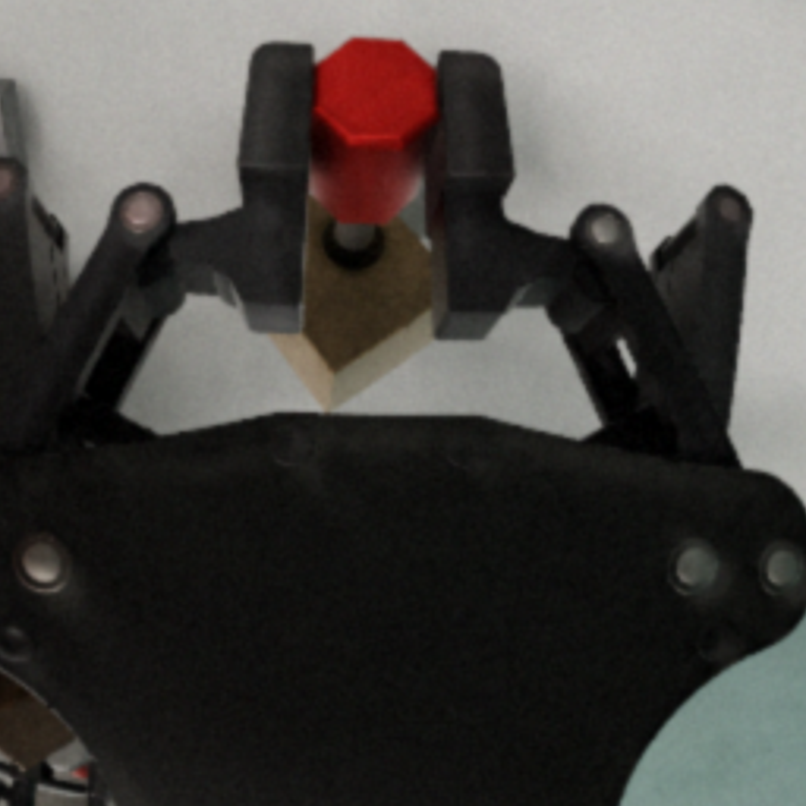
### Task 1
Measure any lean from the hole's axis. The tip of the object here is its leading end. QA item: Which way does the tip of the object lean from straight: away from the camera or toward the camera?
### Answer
The tip leans 9° away from the camera.

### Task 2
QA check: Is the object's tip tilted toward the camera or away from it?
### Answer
The tip is tilted 9° away from the camera.
